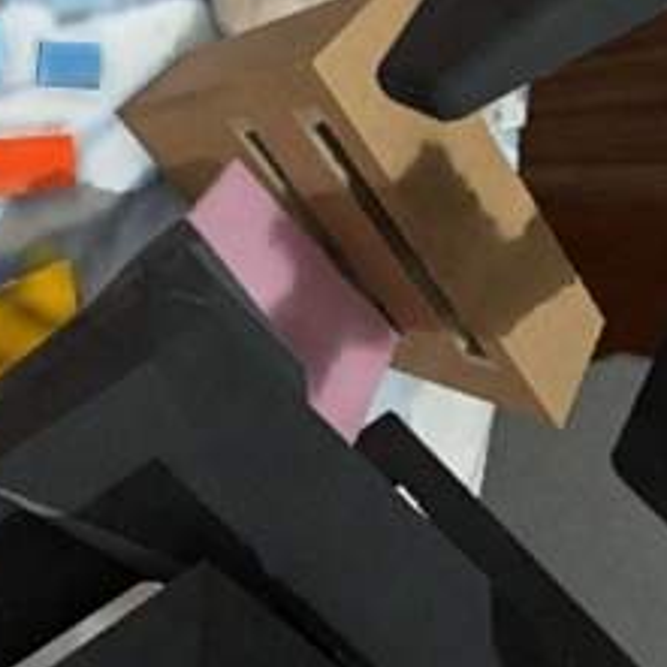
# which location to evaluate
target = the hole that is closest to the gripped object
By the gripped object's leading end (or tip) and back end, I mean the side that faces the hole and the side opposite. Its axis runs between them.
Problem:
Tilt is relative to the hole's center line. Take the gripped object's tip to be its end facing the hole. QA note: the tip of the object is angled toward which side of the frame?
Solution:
Left
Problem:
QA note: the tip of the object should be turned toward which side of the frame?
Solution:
Right
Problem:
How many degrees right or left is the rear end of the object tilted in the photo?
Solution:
6° right.
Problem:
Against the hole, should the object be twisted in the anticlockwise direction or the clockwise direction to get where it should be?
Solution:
clockwise
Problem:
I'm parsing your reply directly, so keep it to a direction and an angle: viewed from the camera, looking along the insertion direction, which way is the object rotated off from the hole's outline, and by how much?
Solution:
counterclockwise 6°
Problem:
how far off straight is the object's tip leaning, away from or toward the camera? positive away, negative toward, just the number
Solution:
+5°
